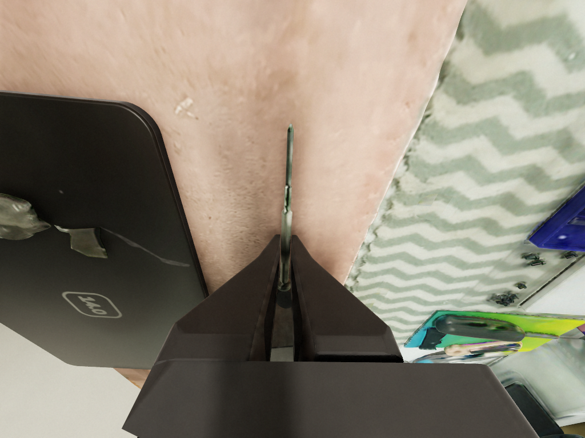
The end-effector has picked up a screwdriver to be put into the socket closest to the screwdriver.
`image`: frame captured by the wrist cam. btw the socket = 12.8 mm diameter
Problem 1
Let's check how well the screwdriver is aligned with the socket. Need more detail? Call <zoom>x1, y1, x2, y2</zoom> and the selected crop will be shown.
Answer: <zoom>240, 230, 340, 330</zoom>
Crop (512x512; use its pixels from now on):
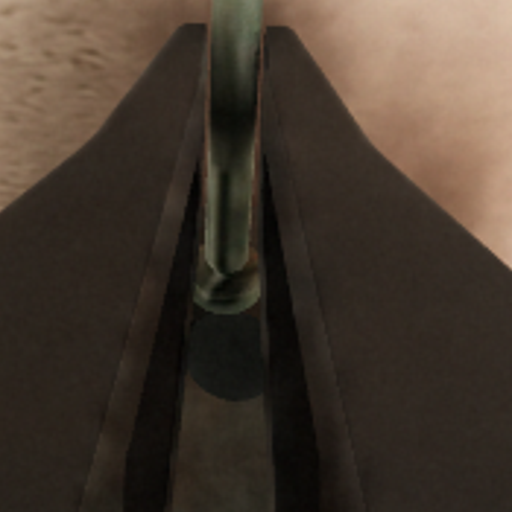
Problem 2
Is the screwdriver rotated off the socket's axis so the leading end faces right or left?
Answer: right
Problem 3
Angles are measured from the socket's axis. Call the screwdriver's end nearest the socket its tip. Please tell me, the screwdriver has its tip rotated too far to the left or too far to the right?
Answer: Too far to the right.
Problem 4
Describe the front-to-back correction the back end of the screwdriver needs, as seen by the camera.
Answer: Leaning toward the camera
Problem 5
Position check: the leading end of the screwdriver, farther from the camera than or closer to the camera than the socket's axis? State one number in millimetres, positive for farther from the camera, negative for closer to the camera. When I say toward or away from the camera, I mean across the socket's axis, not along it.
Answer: +7.6
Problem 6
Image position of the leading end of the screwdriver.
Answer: [225, 287]
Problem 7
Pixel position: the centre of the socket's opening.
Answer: [232, 353]
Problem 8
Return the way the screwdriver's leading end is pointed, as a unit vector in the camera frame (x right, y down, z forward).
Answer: [-0.05, 0.86, 0.52]
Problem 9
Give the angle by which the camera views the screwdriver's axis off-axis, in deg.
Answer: 40°
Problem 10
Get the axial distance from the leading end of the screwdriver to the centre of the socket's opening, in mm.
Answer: 2.4 mm
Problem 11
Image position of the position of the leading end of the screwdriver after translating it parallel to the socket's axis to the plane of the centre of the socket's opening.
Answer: [222, 298]
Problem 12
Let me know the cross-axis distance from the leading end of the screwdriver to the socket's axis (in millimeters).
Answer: 8.3 mm
